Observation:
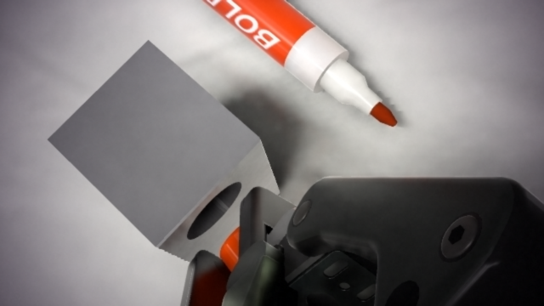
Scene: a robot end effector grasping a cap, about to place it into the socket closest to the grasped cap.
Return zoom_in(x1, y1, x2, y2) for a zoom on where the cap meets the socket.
zoom_in(150, 160, 280, 290)
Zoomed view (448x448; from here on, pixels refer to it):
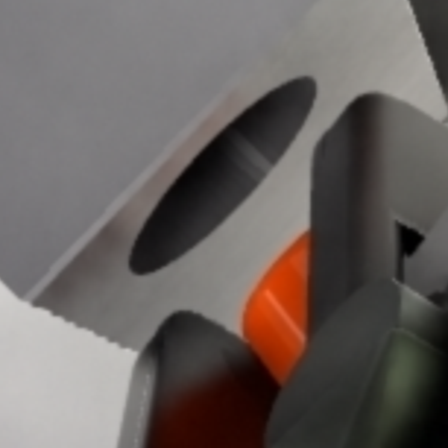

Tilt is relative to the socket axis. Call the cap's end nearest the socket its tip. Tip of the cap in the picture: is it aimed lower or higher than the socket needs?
higher

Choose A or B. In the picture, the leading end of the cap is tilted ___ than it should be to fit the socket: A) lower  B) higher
B

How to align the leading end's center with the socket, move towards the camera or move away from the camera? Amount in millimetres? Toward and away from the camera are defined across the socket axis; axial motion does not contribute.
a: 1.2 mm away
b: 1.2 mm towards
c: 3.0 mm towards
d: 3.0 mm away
c

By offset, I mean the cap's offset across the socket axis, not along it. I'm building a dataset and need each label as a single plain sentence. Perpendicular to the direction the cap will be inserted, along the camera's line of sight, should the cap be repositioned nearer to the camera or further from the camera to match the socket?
It should be repositioned nearer to the camera.

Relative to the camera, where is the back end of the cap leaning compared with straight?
Toward the camera

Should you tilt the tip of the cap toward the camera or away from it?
toward

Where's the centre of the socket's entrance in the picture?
(225, 176)

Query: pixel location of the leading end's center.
(322, 263)

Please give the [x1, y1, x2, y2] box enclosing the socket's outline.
[129, 76, 317, 274]

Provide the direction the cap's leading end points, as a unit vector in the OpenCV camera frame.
[-0.65, -0.65, 0.39]

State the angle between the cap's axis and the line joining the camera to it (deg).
71°

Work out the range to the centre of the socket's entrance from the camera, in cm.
17.2 cm

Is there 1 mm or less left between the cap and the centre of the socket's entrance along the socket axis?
No

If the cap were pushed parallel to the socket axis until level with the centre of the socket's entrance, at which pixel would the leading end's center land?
(233, 180)

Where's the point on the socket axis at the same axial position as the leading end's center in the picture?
(315, 260)

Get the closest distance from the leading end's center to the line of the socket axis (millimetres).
3.0 mm

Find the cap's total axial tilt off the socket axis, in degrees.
10°
